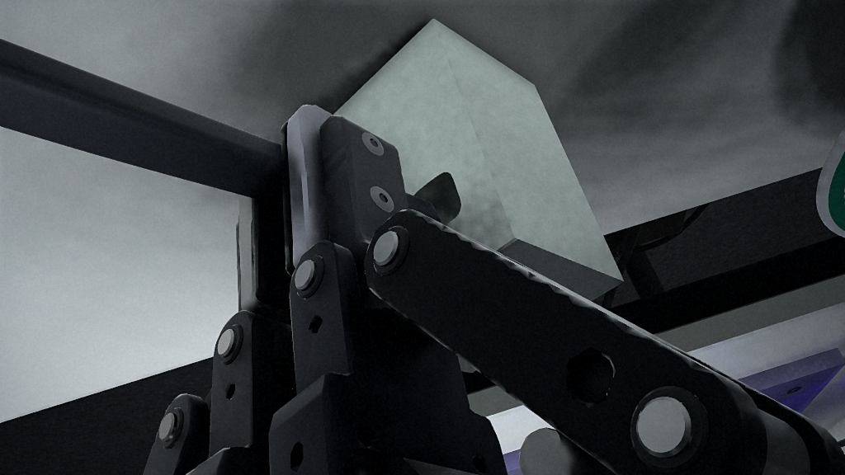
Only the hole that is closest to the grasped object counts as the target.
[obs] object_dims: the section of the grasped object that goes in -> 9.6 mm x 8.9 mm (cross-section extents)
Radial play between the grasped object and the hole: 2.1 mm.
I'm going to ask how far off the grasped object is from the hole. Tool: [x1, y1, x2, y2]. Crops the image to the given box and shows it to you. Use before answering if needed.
[320, 150, 530, 360]
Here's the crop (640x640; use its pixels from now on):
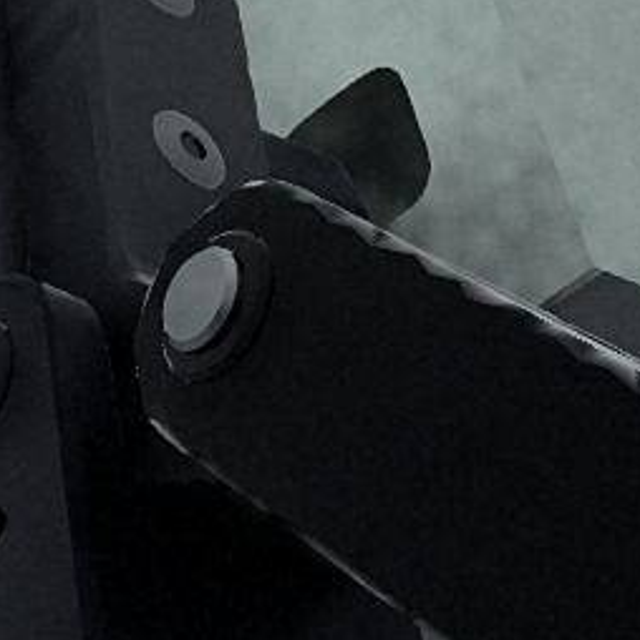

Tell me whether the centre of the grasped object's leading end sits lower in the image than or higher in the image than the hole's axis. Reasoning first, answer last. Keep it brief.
Leading end at x=322, y=226, hole at x=351, y=165
Gap along the axis ≈ 1.2 mm
Pushed straight in, it lands at x=332, y=230
Its miss has a component of 67.0 px toward the bottom of the picture
Scale that way ≈ 13.16 px/mm
Offset = 67.0 / 13.16 = 5.1 mm
So: lower

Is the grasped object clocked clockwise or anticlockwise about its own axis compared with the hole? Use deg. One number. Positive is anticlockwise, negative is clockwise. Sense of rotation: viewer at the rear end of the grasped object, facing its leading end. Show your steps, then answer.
Across its leading end, its midline runs from x=284, y=265 to x=360, y=186
Matched to the hole, that would run from x=281, y=258 to x=363, y=193
So it's rolled about 9° anticlockwise
So: +9

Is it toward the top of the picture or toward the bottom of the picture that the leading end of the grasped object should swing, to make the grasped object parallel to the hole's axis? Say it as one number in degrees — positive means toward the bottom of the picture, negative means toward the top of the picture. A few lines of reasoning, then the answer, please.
Leading end at x=322, y=226
10 mm back along its center line: x=227, y=195
If it were straight, that would be at x=228, y=191
The difference has a component of 3.6 px toward the bottom of the picture
At about 13.8 px/mm, that's 3.6 / 13.8 = 0.3 mm
Its rear end leans asin(0.3 / 10) = 2° that way, so its leading end points toward the top of the picture
So: +2
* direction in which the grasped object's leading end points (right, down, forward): [0.69, 0.21, 0.69]
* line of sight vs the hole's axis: 46 degrees
